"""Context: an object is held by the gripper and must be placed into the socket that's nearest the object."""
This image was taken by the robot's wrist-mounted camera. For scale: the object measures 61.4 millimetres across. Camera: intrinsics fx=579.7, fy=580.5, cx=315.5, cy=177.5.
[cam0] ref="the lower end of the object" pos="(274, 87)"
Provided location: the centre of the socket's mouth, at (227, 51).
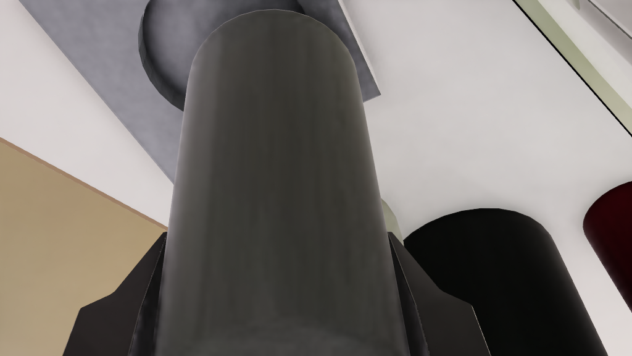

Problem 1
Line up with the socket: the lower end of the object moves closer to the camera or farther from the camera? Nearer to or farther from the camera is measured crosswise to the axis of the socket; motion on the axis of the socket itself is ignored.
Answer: Closer
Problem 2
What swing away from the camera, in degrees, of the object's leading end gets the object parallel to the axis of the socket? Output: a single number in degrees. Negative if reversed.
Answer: 0
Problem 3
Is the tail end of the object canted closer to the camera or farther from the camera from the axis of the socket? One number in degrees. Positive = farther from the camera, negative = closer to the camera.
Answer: 0
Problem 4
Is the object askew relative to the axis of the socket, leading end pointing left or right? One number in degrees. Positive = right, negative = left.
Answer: 1
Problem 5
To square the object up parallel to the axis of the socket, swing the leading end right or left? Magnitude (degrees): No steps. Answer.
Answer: Left, 1 deg
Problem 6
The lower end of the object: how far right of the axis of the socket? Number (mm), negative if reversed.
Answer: 17.6
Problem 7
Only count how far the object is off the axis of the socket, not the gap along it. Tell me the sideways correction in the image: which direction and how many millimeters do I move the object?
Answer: Left, 17.6 mm
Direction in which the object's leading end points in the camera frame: [-0.07, -0.63, 0.78]
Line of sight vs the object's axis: 30 deg
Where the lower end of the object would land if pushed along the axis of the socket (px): (273, 65)
